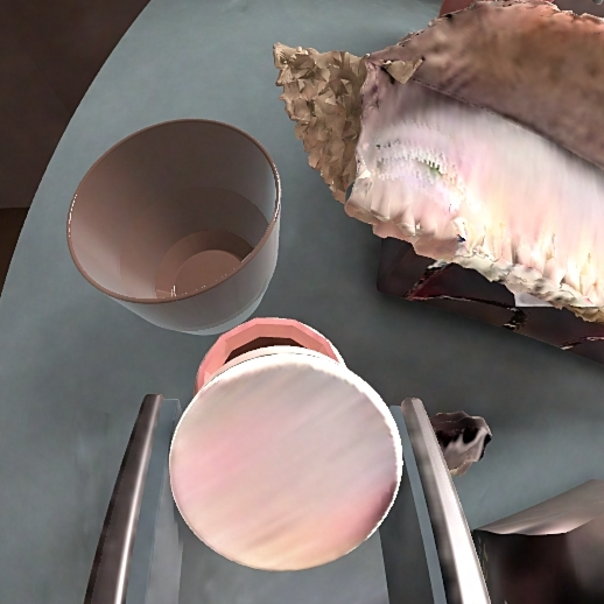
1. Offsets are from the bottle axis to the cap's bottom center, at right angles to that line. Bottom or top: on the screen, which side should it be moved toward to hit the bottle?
top

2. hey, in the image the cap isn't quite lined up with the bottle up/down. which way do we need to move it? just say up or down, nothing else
up

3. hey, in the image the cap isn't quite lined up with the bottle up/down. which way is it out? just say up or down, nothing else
down

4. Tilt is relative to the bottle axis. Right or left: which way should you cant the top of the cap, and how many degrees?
Left, 3 degrees

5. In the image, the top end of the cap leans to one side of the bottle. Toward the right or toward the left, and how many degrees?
Toward the right, 3°

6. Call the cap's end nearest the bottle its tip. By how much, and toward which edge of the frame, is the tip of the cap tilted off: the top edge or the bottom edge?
16° toward the top edge

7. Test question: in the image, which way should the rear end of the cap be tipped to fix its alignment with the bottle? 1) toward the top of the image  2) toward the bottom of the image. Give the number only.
1

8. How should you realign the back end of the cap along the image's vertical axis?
Tilt it up

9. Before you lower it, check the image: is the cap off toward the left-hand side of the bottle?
No
